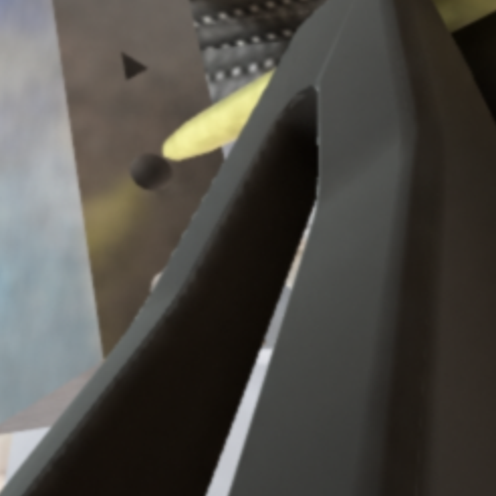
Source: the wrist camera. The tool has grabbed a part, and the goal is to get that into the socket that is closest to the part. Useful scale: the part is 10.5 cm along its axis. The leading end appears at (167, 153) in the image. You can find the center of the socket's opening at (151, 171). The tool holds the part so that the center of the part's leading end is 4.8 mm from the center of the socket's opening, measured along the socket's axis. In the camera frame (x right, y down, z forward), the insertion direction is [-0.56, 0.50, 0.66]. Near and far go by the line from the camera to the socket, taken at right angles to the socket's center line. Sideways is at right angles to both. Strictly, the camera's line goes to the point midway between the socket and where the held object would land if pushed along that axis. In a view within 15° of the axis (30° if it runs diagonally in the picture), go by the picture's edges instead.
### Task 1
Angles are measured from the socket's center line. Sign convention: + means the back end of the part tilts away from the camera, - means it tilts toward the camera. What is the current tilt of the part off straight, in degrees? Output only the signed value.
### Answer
-12

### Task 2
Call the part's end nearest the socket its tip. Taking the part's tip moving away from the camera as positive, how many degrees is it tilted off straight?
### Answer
12°

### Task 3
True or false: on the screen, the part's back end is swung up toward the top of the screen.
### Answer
False

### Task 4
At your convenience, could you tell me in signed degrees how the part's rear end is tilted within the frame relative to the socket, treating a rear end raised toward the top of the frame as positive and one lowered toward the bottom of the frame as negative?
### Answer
-6°

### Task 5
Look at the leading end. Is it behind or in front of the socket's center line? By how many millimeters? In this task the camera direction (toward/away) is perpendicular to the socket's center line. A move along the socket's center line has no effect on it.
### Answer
0 mm

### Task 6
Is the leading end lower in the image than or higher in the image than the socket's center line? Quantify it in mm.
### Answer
Higher, 1 mm
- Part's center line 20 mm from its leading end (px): (234, 116)
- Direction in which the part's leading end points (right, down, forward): [-0.50, 0.31, 0.81]
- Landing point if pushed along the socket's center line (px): (151, 167)
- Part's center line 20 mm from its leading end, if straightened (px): (244, 86)
